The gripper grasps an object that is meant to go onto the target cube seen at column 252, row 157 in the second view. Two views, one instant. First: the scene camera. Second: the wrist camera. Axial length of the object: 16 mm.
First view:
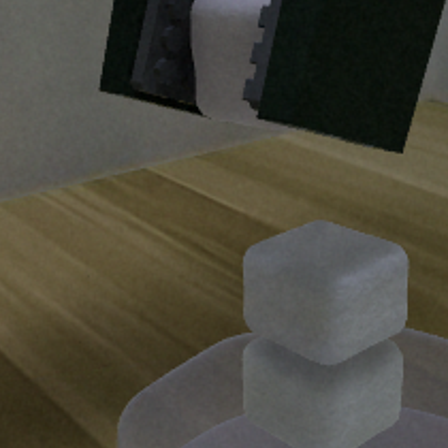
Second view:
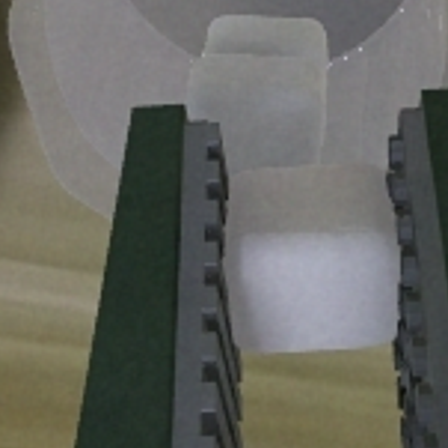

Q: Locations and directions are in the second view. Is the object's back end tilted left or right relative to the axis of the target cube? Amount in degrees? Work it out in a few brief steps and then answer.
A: Leading end at [309, 211]
10 mm back along its center line: [311, 266]
If it were straight, that would be at [309, 267]
The difference has a component of 2.2 px right
At about 10.66 px/mm, that's 2.2 / 10.66 = 0.2 mm
Its back end leans asin(0.2 / 10) = 1° that way, so its leading end points left
Answer: 1° right
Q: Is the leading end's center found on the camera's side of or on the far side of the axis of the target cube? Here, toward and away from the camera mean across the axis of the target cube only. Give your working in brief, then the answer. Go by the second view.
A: The second view: leading end at [309, 211], target cube at [252, 157]
The first view: leading end at [270, 117], target cube at [324, 242]
Let g be the gap along the axis, d the offset away from the second view's camera, and s the offset to the right in the second view
s ≈ 6.5 mm
In the second view it looks 4.9 mm out along the axis: 0.48 g + 0.88 d - 0.05 s = 4.9
In the first view it looks 15.7 mm out along the axis: 0.92 g + 0.28 d + 0.26 s = 15.7
Solving: g = 16.1 mm, d = -2.8 mm
Answer: camera's side
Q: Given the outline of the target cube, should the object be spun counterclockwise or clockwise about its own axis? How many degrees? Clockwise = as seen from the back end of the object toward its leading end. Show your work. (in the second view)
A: Across its leading end, its midline runs from [233, 217] to [385, 206]
Matched to the target cube, that would run from [232, 209] to [384, 214]
So it's rolled about 7° counterclockwise
Answer: 7° clockwise
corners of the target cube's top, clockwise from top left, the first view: [240, 243], [321, 212], [410, 242], [327, 277]
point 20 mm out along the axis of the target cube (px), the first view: [323, 90]
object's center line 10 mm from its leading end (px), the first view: [266, 40]
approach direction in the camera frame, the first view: [0.07, 0.96, 0.28]
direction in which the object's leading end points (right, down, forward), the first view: [0.09, 0.96, 0.27]
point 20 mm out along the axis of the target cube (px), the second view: [243, 252]
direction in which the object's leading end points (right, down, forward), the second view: [-0.01, -0.56, 0.83]
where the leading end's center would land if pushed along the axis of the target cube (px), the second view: [308, 139]
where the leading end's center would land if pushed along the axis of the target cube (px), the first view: [272, 234]
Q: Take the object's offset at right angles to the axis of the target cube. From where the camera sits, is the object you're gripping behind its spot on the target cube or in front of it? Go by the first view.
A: Behind
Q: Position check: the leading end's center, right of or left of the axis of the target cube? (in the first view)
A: left
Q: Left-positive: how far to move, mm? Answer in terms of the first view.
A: -6.5 mm
